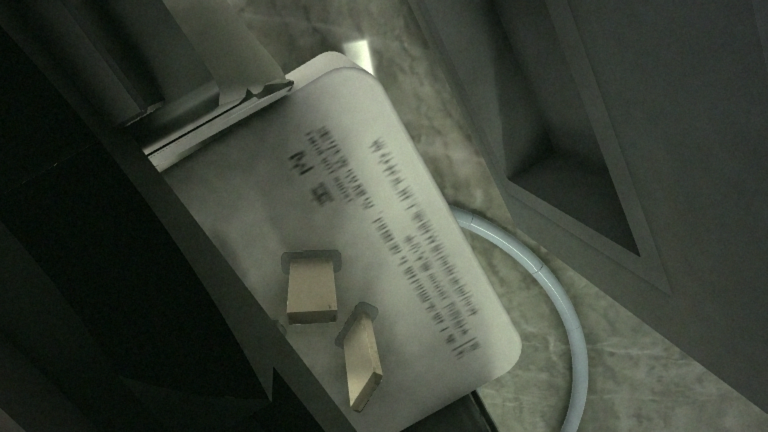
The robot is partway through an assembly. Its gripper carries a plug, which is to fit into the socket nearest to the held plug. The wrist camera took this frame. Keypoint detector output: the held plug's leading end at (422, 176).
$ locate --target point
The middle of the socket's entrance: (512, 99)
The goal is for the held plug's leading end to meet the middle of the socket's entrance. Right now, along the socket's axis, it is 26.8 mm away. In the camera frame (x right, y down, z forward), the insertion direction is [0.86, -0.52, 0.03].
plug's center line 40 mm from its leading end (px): (257, 272)
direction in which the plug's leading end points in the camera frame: [0.86, -0.50, -0.05]
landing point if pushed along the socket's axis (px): (532, 109)
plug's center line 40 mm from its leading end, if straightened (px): (255, 277)

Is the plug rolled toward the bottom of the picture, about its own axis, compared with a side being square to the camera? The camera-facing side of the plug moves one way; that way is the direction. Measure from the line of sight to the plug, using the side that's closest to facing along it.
yes

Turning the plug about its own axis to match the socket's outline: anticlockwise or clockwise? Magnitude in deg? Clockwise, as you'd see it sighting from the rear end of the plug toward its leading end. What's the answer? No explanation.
clockwise, 1.9°

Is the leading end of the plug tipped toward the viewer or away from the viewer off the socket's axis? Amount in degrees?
toward, 4.4°

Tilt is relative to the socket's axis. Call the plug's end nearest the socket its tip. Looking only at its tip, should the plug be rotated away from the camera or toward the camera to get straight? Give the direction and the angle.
Away from the camera, 4.4°

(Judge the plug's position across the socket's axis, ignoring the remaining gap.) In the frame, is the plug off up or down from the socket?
down

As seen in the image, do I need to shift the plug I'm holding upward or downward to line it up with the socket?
upward

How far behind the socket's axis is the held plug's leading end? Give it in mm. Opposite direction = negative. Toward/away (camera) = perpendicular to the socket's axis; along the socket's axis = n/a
-7
